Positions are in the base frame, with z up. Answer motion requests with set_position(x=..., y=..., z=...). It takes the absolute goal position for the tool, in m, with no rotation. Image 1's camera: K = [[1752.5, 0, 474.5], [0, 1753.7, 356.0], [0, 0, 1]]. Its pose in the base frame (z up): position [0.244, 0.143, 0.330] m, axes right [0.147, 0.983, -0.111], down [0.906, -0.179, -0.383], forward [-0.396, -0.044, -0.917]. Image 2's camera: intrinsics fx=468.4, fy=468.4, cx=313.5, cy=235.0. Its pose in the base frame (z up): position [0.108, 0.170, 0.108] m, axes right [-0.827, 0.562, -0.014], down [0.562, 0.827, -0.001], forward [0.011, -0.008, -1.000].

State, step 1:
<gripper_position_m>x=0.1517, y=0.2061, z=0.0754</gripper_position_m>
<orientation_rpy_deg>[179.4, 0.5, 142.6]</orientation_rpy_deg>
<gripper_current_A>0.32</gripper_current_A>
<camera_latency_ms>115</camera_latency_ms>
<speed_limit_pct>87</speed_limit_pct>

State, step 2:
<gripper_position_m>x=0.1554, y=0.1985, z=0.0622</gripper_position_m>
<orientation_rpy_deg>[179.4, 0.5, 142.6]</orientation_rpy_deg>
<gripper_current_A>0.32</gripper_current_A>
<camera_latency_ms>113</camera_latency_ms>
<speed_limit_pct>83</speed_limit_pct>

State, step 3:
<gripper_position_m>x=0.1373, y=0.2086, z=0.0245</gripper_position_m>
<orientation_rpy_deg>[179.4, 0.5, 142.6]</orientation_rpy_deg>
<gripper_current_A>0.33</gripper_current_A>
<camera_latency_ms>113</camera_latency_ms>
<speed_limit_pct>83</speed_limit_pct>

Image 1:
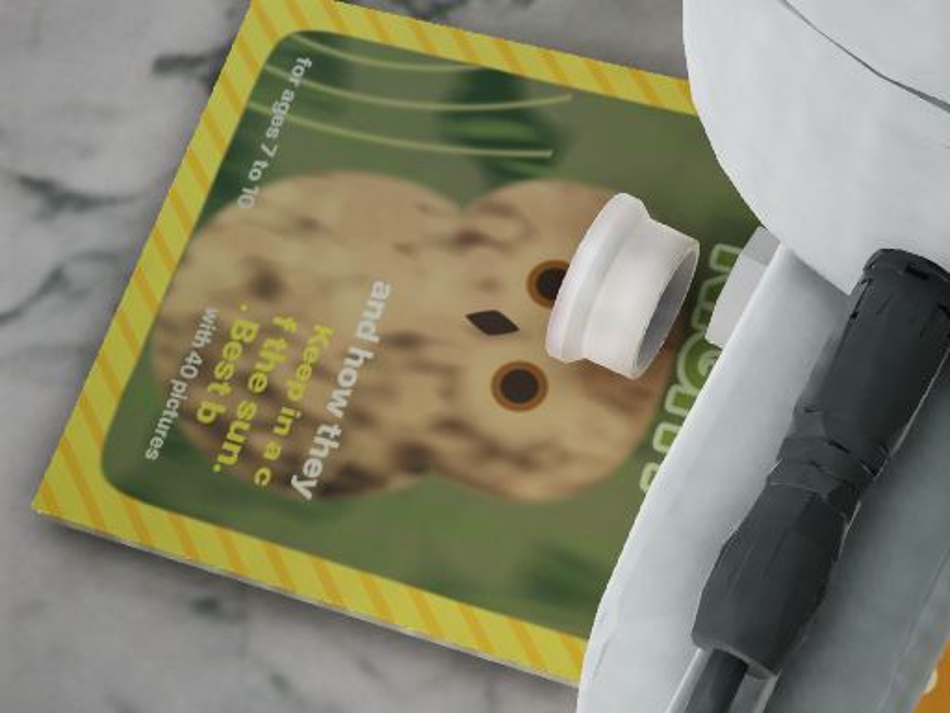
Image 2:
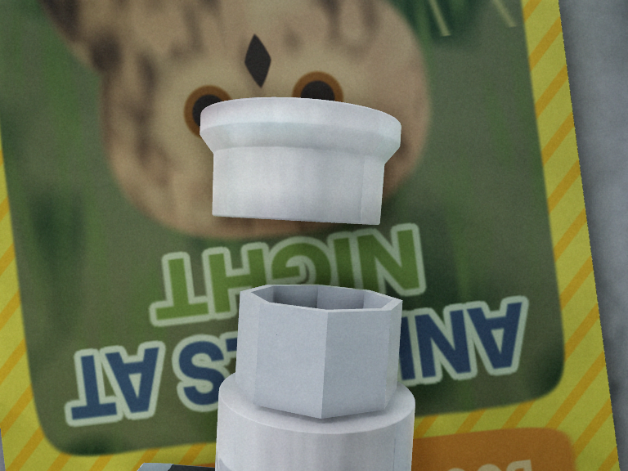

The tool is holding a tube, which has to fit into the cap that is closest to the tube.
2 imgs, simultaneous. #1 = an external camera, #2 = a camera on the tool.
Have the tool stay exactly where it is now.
set_position(x=0.1373, y=0.2086, z=0.0245)
